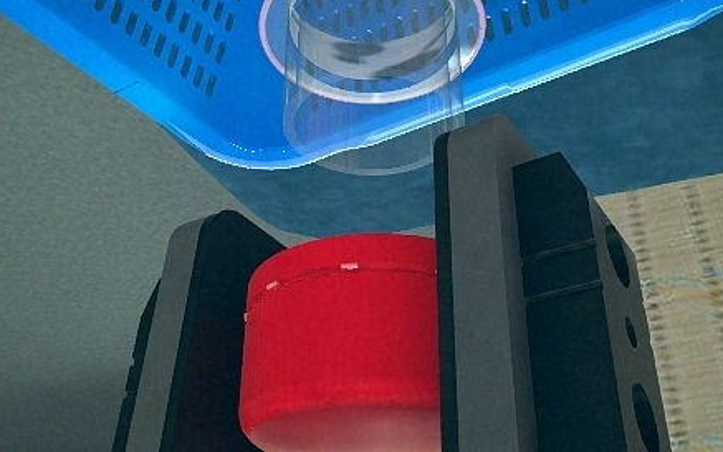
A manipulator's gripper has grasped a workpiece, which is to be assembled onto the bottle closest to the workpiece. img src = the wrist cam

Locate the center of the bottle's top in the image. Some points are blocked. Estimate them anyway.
(373, 126)
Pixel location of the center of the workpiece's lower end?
(380, 296)
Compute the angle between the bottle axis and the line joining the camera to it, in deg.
54.1°
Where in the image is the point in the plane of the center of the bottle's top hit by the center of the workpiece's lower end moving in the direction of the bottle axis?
(377, 114)
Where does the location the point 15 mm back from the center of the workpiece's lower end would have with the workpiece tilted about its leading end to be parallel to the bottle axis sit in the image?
(382, 425)
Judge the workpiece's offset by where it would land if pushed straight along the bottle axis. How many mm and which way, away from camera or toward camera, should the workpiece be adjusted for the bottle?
2.7 mm away from the camera.
